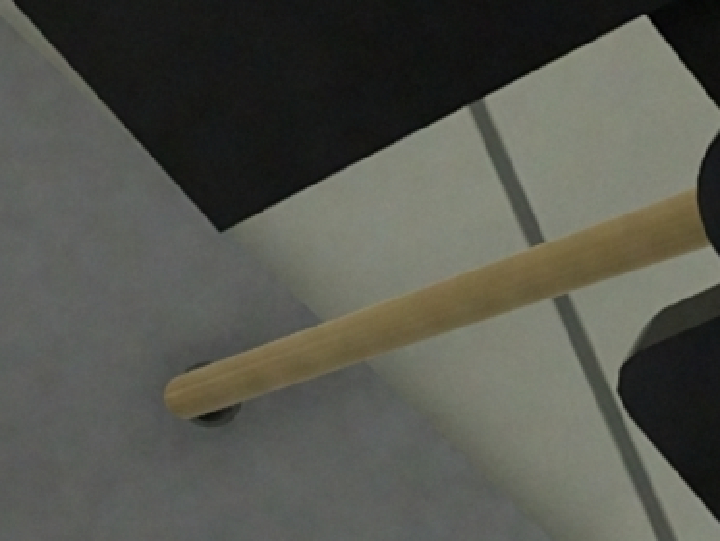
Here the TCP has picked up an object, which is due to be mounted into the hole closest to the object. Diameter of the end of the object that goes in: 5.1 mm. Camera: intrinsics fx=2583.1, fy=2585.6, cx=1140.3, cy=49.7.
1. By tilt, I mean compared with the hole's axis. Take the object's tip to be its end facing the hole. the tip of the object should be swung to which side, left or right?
right

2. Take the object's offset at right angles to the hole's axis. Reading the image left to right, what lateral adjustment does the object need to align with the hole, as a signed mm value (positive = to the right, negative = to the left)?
+6 mm

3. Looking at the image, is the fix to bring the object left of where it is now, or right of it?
The fix is to bring it right.

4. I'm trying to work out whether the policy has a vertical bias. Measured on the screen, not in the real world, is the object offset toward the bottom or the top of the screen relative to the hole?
Bottom
